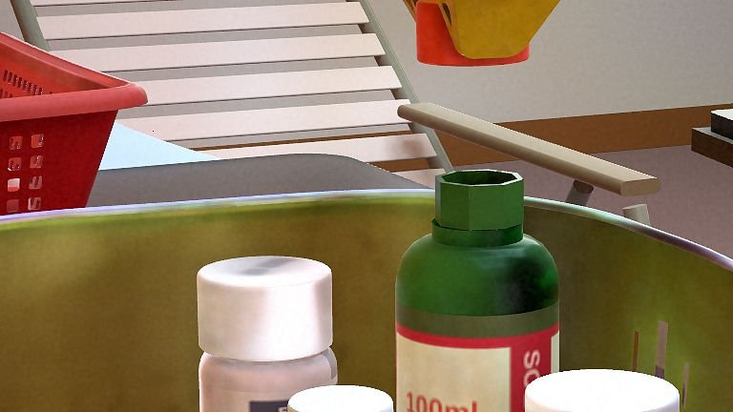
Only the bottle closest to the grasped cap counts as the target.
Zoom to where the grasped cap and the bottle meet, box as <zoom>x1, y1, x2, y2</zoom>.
<zoom>380, 10, 570, 200</zoom>
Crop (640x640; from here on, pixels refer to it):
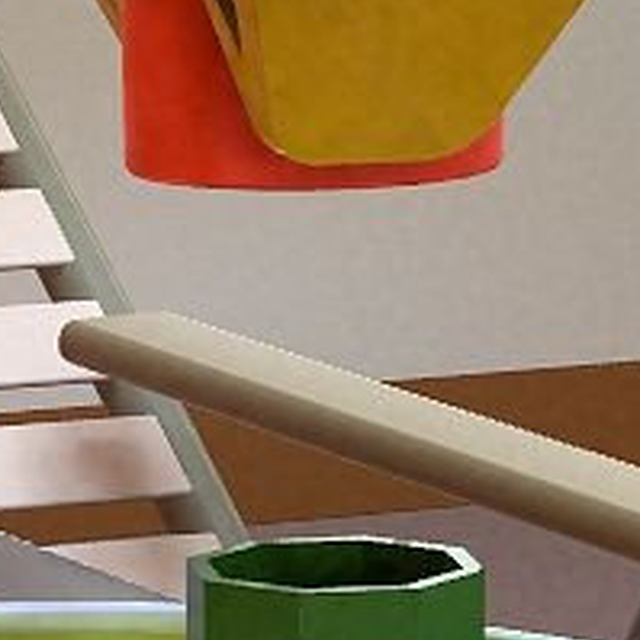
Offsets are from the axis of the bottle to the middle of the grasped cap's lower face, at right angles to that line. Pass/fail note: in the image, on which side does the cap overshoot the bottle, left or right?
Left
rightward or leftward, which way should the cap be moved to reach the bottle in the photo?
rightward
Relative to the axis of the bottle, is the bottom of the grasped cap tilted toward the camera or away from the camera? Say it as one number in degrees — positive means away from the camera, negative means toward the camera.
0
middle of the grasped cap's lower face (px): (313, 167)
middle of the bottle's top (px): (334, 563)
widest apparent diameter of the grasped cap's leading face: 379 px
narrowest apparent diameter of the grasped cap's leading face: 47 px
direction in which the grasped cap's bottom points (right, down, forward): [0.02, 0.98, 0.19]
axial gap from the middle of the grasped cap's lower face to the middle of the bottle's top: 29.2 mm
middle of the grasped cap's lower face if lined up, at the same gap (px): (334, 167)
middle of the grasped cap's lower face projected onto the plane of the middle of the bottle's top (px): (314, 563)
